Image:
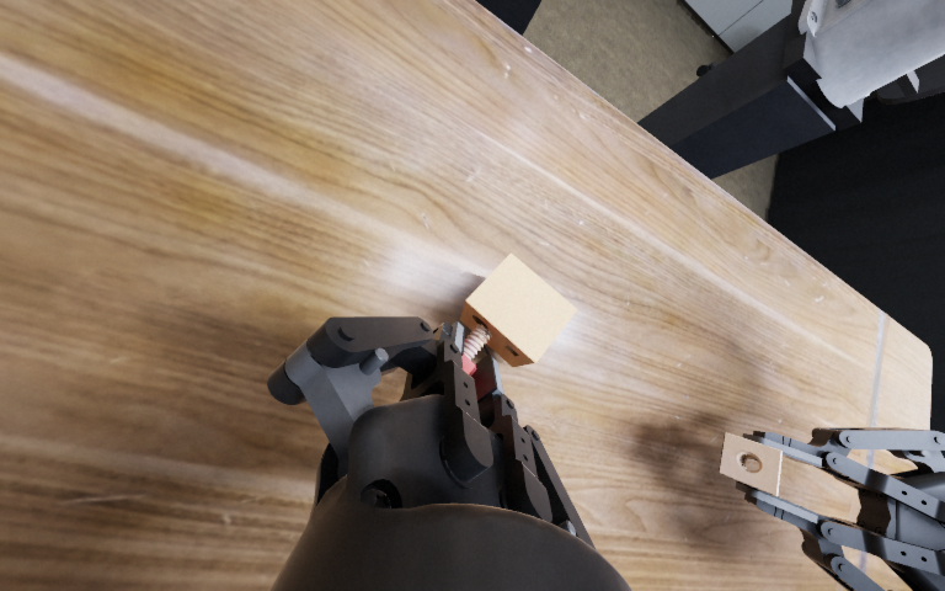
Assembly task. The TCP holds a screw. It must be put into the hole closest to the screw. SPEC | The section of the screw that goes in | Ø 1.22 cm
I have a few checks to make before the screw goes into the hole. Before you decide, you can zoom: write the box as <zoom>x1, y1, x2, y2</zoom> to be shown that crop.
<zoom>430, 290, 560, 420</zoom>
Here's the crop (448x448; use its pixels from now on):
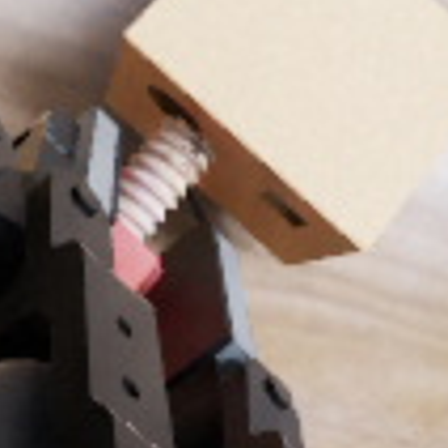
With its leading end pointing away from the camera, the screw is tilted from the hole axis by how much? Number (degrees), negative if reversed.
-1
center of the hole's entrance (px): [174, 110]
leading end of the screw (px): [193, 135]
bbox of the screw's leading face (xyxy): [168, 113, 218, 158]
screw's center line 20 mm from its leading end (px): [121, 218]
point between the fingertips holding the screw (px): [122, 226]
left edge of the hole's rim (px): [147, 86]
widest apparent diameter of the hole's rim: 71 px
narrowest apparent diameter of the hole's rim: 17 px
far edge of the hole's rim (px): [169, 117]
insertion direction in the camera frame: [0.66, -0.70, 0.29]
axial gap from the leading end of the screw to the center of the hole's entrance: 1 mm
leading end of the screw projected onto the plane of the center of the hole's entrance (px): [197, 131]
